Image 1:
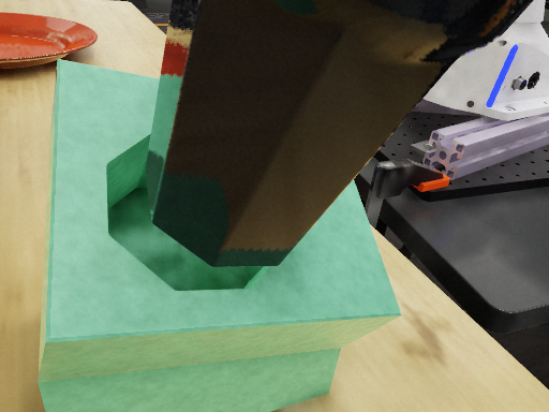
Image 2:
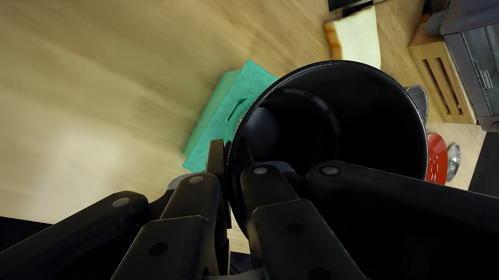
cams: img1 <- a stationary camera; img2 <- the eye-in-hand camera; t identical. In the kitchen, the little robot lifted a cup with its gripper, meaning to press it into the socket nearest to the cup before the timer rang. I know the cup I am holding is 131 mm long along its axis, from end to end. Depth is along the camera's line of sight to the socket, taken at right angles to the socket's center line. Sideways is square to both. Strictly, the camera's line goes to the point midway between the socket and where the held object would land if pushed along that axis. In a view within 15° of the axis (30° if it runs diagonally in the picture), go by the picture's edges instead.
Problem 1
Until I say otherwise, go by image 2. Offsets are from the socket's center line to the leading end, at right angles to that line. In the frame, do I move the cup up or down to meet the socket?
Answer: up

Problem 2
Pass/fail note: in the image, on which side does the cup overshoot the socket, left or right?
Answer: Left

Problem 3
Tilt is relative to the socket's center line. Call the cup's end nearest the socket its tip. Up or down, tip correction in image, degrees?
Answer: Down 3.4°

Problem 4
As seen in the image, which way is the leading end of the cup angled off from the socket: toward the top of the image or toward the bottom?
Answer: top

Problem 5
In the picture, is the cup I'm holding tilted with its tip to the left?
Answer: Yes

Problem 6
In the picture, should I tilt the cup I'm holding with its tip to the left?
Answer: No

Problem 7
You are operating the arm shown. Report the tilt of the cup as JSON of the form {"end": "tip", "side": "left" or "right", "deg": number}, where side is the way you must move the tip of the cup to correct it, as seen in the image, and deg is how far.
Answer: {"end": "tip", "side": "right", "deg": 7.7}
